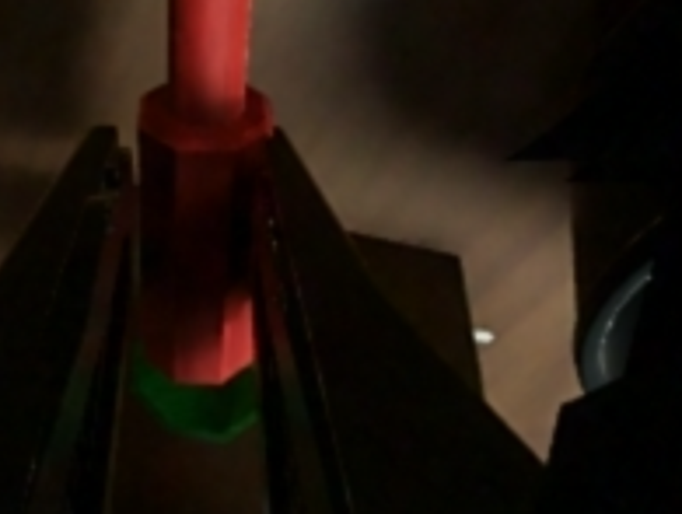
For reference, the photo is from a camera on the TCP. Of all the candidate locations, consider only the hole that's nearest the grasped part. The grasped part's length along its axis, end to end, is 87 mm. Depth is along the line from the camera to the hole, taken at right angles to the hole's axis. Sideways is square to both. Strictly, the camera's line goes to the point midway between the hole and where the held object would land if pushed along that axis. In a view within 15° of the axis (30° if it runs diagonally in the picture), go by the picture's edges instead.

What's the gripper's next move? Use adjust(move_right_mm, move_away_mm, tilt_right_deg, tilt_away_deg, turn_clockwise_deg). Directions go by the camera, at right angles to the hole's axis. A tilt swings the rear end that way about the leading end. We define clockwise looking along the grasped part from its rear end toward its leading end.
adjust(2.1, 0.9, 17, -2, 0)
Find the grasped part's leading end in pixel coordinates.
(196, 347)
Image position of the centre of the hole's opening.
(198, 379)
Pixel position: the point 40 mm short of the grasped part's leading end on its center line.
(206, 72)
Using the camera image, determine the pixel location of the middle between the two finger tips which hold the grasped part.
(201, 164)
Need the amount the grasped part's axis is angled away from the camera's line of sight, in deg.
44.5°
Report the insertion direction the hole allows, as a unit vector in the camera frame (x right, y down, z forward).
[-0.25, 0.58, 0.77]
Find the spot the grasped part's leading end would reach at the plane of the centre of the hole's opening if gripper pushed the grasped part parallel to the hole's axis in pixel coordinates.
(181, 377)
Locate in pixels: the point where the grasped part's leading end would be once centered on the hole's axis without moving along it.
(214, 349)
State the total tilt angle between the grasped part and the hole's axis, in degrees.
16.9°
